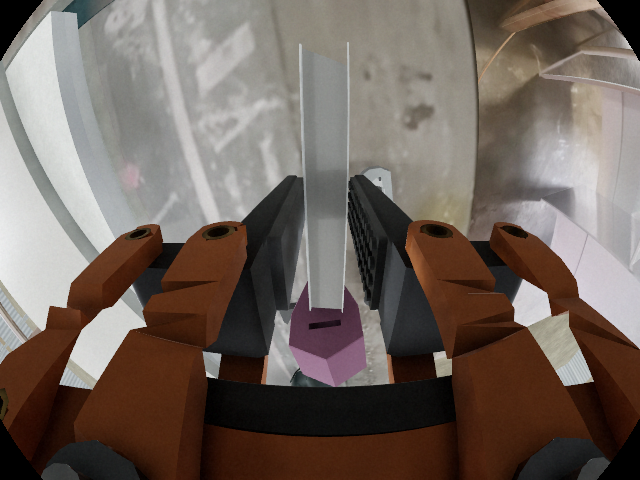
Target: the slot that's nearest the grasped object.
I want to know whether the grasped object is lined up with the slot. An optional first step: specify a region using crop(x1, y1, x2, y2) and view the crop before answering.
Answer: crop(240, 210, 420, 390)
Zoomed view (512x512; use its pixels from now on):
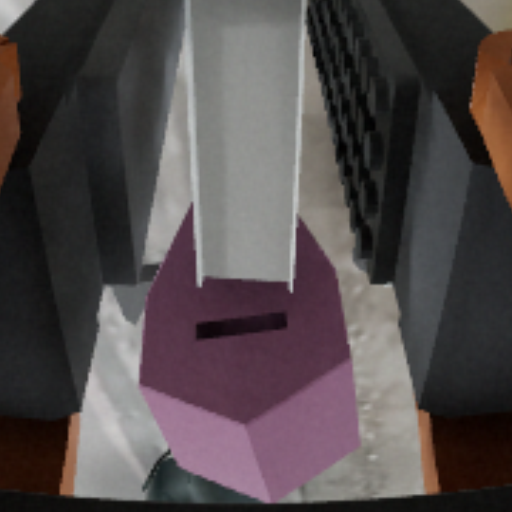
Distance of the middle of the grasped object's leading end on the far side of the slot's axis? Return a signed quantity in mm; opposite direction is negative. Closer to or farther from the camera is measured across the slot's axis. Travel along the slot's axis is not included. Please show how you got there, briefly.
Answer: Leading end at (245, 282), slot at (240, 326)
Gap along the axis ≈ 16.1 mm
Pushed straight in, it lands at (258, 330)
Its miss has a component of 8.4 px towards the camera
Scale that way ≈ 3.4 px/mm
Offset = 8.4 / 3.4 = 2.5 mm
So: -2.5
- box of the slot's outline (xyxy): [195, 311, 287, 340]
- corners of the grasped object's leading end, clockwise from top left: (200, 273), (293, 279), (292, 291), (197, 286)
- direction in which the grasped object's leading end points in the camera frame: [0.02, 0.87, 0.49]
